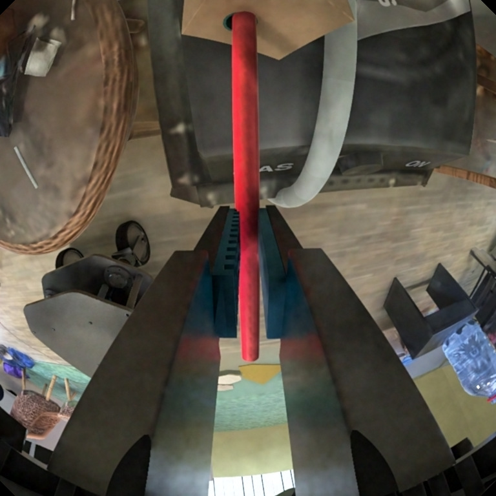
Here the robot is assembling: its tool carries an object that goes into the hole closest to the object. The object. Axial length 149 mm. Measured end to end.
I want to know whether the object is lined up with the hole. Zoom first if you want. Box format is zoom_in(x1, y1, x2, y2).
zoom_in(210, 0, 310, 100)
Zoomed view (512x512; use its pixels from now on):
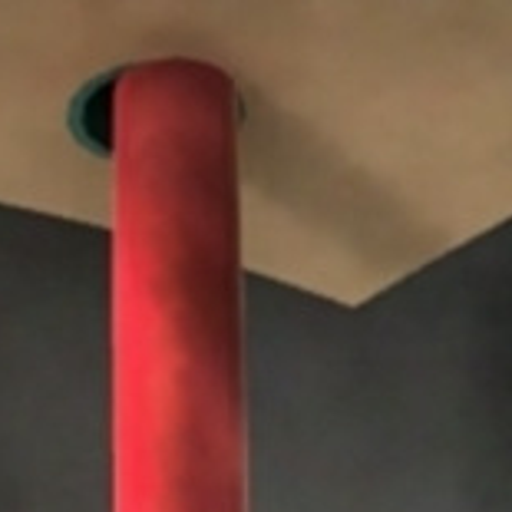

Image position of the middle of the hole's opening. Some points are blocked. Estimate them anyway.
[155, 115]

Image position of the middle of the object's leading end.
[176, 93]

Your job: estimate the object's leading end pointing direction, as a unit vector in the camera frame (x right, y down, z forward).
[-0.02, -0.97, -0.24]

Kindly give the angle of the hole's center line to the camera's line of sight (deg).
48°

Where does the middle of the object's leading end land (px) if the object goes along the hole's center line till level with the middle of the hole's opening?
[175, 89]

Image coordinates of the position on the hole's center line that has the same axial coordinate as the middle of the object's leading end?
[155, 119]

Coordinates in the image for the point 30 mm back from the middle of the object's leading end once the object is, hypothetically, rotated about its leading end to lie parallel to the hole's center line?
[196, 365]

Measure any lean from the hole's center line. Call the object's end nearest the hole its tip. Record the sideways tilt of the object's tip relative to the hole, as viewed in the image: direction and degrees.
Right, 2°

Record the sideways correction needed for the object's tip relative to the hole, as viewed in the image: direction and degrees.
Left, 2°

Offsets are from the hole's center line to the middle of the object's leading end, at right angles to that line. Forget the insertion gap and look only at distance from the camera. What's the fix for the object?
Move it away from the camera.

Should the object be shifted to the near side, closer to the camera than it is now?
No
